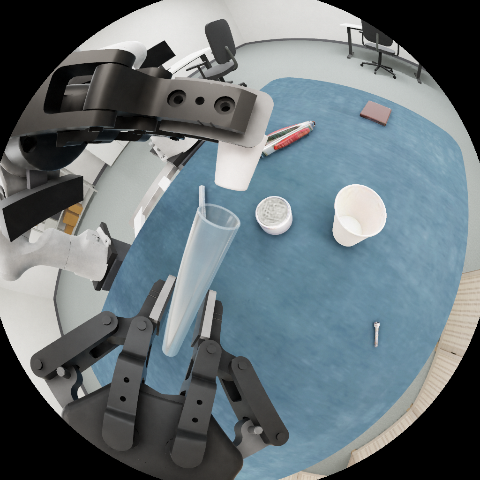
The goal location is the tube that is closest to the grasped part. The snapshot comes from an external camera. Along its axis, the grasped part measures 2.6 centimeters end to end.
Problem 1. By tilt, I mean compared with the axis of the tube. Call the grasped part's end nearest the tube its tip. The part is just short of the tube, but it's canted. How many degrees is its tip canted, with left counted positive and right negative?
-10°
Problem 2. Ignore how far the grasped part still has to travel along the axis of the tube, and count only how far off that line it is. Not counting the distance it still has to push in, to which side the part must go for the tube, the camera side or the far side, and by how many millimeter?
To the camera side, 5 mm.
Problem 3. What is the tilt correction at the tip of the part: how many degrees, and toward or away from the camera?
5° away from the camera
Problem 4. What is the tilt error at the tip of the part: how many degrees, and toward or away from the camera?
5° toward the camera
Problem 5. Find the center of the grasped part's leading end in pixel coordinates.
(230, 186)
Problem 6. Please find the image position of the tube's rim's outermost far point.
(222, 207)
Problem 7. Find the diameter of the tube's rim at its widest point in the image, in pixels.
41 px
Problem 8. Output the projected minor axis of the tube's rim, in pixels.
18 px
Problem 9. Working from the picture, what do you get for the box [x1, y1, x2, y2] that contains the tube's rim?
[200, 204, 238, 226]
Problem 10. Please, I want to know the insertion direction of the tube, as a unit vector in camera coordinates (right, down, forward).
[-0.40, 0.77, 0.50]
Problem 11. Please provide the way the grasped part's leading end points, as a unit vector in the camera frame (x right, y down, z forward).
[-0.24, 0.86, 0.45]
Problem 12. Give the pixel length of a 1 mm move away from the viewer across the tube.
0.9
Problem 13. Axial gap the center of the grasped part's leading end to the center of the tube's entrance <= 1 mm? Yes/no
no
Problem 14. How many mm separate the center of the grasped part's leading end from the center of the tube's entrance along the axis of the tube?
13 mm
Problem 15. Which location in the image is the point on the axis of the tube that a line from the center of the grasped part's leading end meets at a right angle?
(230, 189)
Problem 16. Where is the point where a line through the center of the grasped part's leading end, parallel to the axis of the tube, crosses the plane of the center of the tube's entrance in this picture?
(220, 210)
